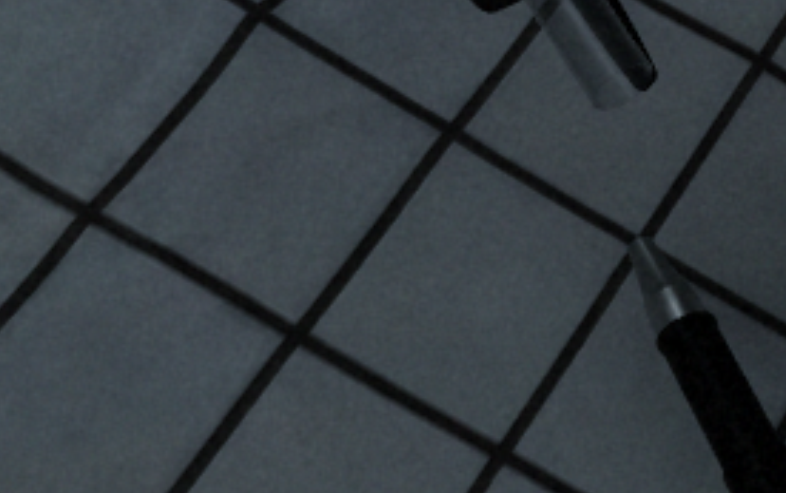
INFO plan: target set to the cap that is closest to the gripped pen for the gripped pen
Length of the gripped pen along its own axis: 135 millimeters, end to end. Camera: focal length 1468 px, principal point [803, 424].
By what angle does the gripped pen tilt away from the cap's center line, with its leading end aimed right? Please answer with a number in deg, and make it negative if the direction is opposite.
4
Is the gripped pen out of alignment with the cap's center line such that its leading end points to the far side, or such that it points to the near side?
far side
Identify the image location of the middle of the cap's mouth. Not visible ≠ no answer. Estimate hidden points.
[623, 87]
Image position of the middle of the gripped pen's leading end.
[639, 243]
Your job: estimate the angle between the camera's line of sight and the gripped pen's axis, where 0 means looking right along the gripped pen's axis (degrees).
57 degrees
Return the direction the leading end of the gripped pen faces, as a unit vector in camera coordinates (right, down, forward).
[-0.44, -0.80, 0.40]
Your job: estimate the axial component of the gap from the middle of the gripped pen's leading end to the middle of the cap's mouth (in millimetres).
20.5 mm
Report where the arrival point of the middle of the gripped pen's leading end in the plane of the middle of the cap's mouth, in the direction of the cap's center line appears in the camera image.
[561, 125]
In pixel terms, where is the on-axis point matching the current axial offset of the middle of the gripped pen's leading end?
[701, 204]
